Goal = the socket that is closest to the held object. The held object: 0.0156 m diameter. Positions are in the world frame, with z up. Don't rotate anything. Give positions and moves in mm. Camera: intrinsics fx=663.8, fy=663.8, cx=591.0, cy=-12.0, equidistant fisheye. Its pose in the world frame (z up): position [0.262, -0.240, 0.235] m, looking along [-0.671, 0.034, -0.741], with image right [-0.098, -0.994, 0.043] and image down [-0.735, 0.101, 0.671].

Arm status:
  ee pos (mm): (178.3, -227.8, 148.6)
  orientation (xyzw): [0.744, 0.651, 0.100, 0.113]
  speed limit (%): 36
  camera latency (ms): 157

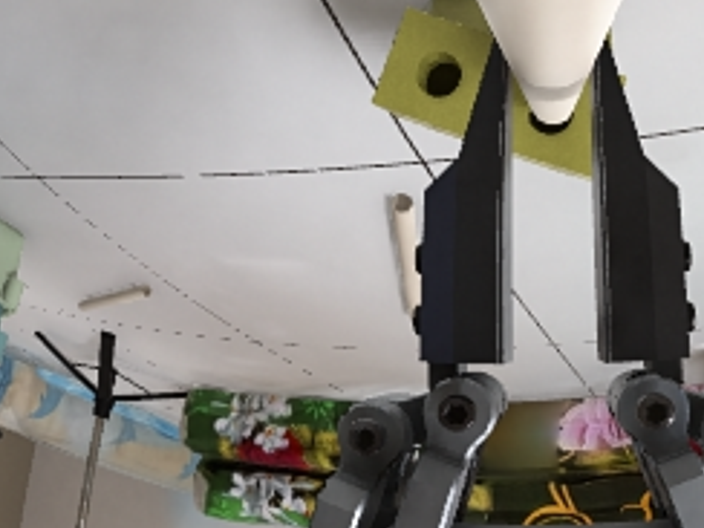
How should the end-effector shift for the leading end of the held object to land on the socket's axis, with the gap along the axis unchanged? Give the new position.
(177.1, -226.7, 150.9)
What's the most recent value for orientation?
[0.744, 0.651, 0.100, 0.113]
